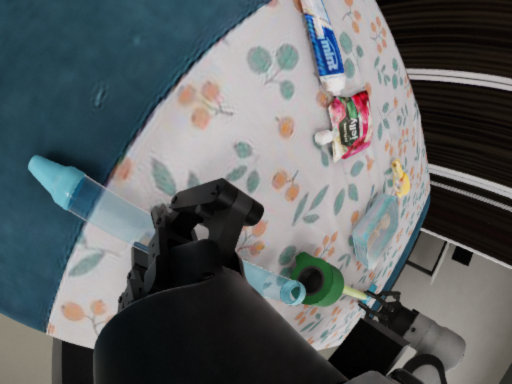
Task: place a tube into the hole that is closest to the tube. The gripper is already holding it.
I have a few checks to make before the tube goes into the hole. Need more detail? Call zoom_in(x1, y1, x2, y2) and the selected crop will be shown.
zoom_in(220, 230, 340, 350)
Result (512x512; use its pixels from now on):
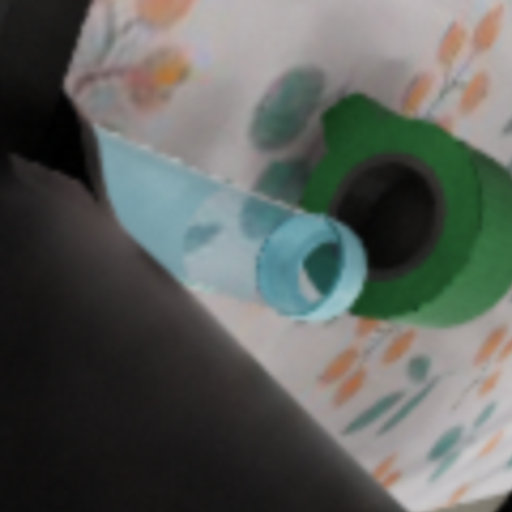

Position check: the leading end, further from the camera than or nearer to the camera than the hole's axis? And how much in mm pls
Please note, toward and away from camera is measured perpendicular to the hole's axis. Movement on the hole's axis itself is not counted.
Nearer, 0.8 mm

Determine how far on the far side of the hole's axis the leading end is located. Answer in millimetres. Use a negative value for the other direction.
-0.8

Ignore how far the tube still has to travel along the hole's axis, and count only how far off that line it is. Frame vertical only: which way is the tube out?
Toward the bottom

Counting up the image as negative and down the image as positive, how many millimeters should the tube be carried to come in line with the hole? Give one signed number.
-22.7 mm

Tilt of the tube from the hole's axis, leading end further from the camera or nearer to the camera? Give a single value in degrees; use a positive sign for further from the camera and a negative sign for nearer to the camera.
-7

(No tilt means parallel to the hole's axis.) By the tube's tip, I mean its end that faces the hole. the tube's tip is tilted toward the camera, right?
yes

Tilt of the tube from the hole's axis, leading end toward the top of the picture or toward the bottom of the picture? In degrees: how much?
Down, 1°

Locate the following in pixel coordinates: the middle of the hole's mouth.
[384, 216]

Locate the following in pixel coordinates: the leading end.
[326, 273]

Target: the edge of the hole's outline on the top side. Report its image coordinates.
[402, 163]

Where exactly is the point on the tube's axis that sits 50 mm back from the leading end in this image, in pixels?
[215, 236]

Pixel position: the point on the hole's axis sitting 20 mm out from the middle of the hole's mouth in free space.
[355, 204]

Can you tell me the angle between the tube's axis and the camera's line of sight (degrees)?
38°

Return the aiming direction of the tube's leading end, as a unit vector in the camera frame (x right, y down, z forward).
[0.70, 0.49, 0.51]

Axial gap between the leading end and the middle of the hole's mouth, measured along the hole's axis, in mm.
Hard to tell from this far: about 0 to 30 mm. A closer look would help.

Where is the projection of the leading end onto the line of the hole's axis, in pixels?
[349, 202]

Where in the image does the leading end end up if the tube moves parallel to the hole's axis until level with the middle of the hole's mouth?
[363, 282]
